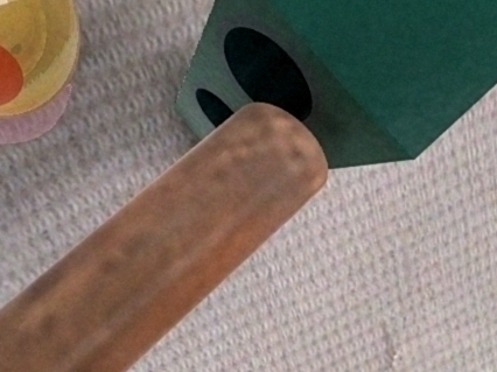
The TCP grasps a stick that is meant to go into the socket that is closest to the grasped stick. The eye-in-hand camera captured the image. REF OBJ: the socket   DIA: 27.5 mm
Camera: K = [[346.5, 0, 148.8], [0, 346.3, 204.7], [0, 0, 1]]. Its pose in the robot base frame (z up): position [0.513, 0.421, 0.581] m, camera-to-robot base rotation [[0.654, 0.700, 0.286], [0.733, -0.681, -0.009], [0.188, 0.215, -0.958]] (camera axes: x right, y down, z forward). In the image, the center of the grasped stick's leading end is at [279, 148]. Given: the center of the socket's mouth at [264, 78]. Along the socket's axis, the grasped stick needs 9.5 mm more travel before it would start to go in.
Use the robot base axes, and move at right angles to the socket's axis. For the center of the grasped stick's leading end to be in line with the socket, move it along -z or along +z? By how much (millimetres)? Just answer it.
6 mm -z

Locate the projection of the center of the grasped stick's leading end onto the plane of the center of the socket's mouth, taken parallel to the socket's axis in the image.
[309, 121]

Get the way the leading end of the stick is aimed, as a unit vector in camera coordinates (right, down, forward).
[0.75, -0.64, 0.16]

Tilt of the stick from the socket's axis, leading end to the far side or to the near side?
Far side

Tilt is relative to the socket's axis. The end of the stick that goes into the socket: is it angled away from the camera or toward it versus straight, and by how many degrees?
Away from the camera, 9.9°

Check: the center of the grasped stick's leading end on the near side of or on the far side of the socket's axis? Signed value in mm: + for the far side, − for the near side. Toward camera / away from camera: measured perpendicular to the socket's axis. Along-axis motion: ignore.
-1

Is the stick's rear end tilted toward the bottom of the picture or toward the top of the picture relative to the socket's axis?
Up

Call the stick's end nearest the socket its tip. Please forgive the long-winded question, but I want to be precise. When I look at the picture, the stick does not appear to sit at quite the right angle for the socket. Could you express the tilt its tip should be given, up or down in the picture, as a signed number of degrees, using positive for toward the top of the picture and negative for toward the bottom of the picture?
+2.2°

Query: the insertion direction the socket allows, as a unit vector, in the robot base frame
[0.00, 1.00, 0.00]

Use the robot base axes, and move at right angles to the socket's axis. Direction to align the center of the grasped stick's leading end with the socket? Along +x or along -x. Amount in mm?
13 mm -x

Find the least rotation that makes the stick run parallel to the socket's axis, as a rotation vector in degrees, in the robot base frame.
[9, 0, 5]

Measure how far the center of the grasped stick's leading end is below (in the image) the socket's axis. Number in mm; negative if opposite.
15

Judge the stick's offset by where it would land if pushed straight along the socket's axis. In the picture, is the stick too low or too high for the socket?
It's too low in the picture.

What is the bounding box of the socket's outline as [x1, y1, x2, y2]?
[223, 27, 312, 122]

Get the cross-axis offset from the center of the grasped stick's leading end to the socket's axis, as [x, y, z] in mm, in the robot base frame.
[-13.4, 0.0, -5.9]

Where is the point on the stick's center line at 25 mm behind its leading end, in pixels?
[201, 217]

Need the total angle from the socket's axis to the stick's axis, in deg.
10.2
